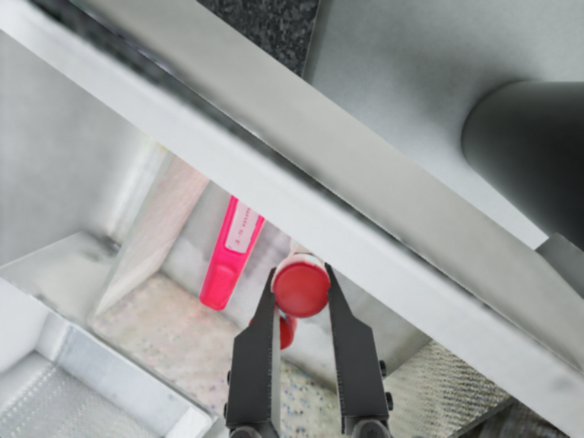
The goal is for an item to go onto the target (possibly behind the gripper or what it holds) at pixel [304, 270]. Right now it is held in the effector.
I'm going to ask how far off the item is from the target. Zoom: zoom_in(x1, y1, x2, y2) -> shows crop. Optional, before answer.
zoom_in(230, 240, 330, 340)
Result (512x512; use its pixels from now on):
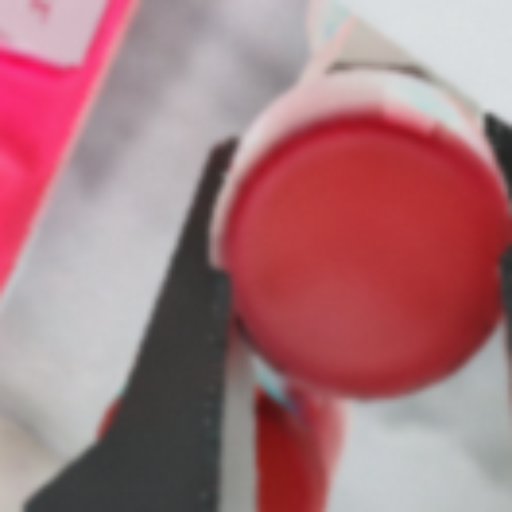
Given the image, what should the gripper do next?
Tilt the item's tail end 4° left and 17° away from the camera, pivoting on its leading end. Then guide it straight on.
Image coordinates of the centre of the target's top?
(382, 152)
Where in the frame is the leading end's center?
(367, 206)
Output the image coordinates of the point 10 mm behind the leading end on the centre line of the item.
(363, 245)
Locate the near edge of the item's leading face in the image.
(412, 73)
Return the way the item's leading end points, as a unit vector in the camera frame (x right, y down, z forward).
[0.05, -0.12, 0.99]
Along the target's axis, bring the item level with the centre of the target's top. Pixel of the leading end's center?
(385, 156)
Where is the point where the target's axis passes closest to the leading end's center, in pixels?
(363, 203)
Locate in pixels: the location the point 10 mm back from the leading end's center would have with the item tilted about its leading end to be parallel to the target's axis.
(341, 275)
